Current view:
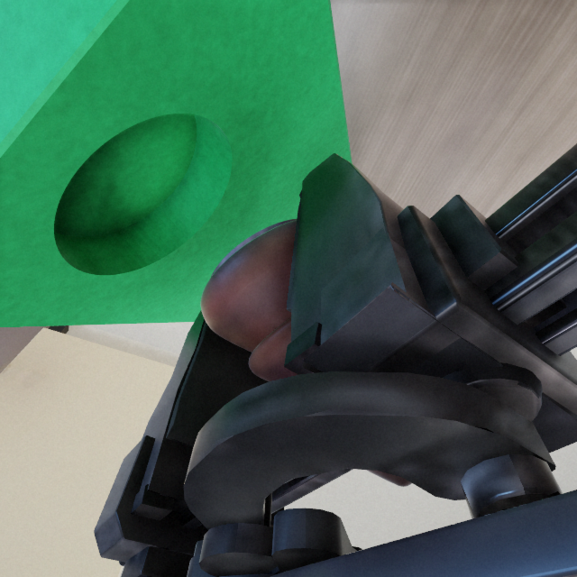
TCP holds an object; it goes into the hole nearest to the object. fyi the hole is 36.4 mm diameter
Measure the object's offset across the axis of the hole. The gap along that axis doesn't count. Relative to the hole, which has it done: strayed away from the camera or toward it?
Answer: away
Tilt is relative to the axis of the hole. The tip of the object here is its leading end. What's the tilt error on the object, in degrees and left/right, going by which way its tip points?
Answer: 10° right
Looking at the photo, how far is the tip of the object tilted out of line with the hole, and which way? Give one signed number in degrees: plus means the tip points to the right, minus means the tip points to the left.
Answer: 10°
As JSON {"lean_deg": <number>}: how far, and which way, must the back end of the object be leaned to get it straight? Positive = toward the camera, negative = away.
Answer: {"lean_deg": -5}
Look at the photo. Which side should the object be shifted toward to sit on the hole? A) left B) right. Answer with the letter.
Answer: A
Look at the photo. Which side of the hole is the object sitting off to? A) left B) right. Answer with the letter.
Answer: B
